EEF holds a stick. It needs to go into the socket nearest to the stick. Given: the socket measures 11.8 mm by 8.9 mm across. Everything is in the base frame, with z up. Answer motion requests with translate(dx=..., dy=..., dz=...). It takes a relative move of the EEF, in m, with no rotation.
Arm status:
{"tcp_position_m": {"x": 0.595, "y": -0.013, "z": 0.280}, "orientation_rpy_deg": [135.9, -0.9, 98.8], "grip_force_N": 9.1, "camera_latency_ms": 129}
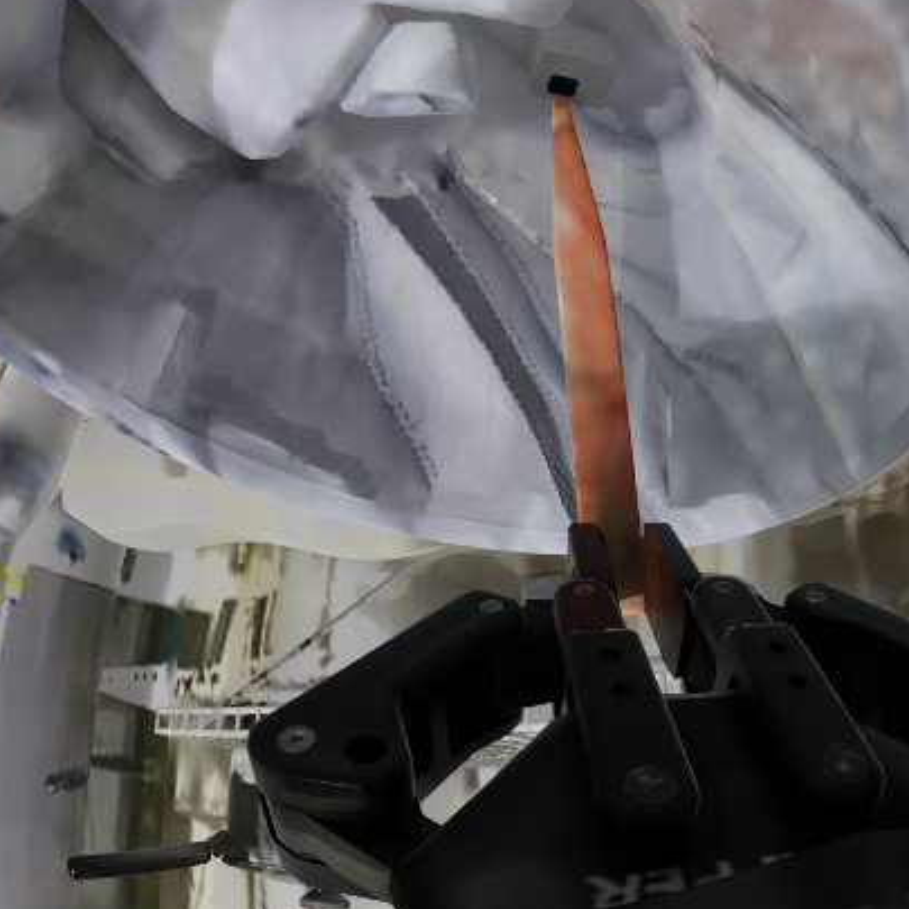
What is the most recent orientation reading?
[135.9, -0.9, 98.8]
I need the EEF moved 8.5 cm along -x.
translate(dx=-0.085, dy=0.000, dz=0.000)
